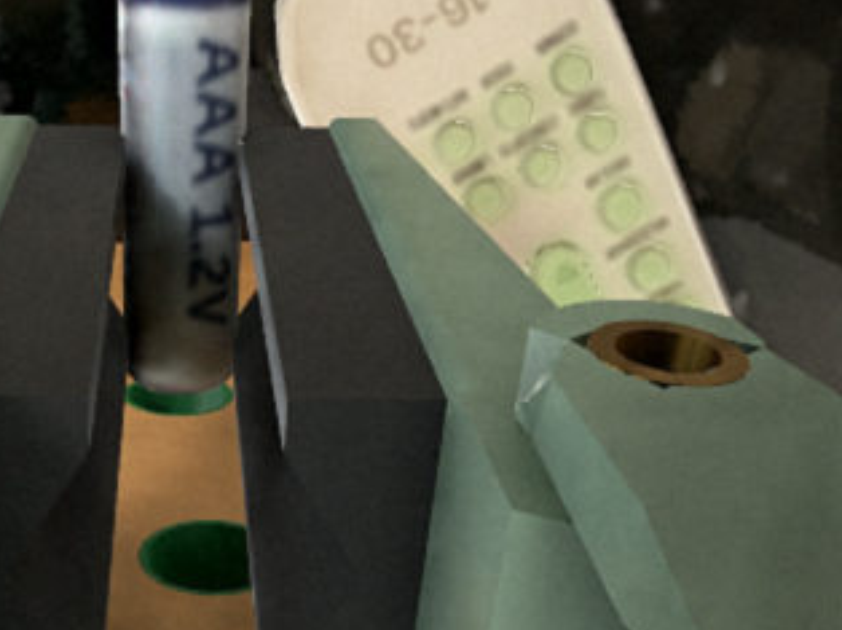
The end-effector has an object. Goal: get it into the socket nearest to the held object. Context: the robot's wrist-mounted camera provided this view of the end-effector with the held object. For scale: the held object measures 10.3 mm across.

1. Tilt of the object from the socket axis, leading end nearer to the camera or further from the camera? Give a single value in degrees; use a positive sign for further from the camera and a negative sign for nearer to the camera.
5

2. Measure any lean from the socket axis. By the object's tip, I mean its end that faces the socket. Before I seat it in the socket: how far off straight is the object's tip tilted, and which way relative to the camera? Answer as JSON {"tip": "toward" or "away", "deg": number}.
{"tip": "away", "deg": 5}

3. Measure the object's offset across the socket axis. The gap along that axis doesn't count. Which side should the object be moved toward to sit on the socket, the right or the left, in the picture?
right

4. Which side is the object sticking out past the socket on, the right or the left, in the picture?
left

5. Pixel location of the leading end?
(180, 373)

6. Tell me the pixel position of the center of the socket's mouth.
(211, 555)

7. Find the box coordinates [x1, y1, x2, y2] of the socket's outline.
[145, 523, 277, 591]

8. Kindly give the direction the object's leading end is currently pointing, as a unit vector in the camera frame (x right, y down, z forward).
[-0.01, 0.87, 0.49]

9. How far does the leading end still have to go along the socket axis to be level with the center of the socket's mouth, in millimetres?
19.1 mm

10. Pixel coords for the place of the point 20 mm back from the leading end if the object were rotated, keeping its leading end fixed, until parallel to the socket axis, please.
(182, 156)

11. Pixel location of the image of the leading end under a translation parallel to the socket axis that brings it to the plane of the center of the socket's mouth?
(178, 552)
